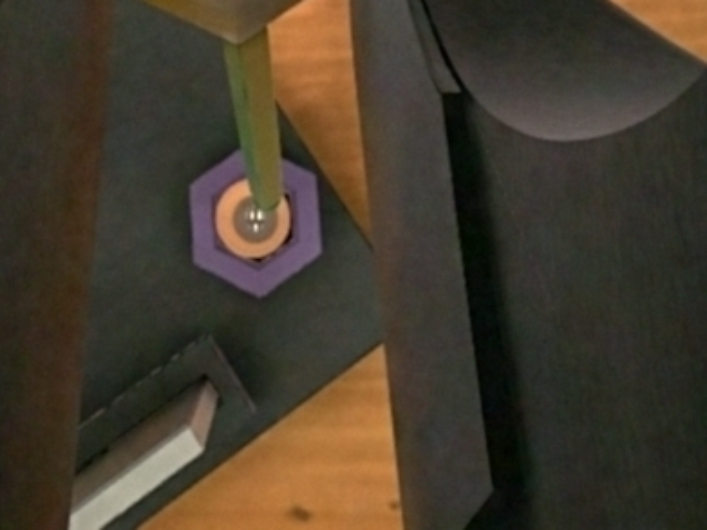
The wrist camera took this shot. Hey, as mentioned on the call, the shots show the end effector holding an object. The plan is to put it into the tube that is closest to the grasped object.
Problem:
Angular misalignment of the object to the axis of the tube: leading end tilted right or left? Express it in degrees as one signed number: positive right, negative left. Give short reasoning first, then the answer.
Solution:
Leading end at [267, 199]
50 mm back along its center line: [257, 124]
If it were straight, that would be at [267, 193]
The difference has a component of 10.5 px left
At about 7.74 px/mm, that's 10.5 / 7.74 = 1.4 mm
Its back end leans asin(1.4 / 50) = 2° that way, so its leading end points right
=> 2
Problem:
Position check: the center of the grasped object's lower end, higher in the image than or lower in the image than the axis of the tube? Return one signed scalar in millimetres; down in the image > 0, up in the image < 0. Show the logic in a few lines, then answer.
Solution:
Leading end at [267, 199], tube at [252, 217]
Gap along the axis ≈ 24.0 mm
Pushed straight in, it lands at [267, 202]
Its miss has a component of 15.9 px up in the image
Scale that way ≈ 6.16 px/mm
Offset = 15.9 / 6.16 = 2.6 mm
=> -2.6
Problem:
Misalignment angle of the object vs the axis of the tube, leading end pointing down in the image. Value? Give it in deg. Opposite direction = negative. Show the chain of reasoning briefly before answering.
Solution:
Leading end at [267, 199]
50 mm back along its center line: [257, 124]
If it were straight, that would be at [267, 193]
The difference has a component of 68.8 px up in the image
At about 8.11 px/mm, that's 68.8 / 8.11 = 8.5 mm
Its back end leans asin(8.5 / 50) = 10° that way, so its leading end points down in the image
=> 10
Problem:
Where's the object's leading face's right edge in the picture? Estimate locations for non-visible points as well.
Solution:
[280, 199]
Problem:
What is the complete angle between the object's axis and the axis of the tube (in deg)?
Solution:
10 deg
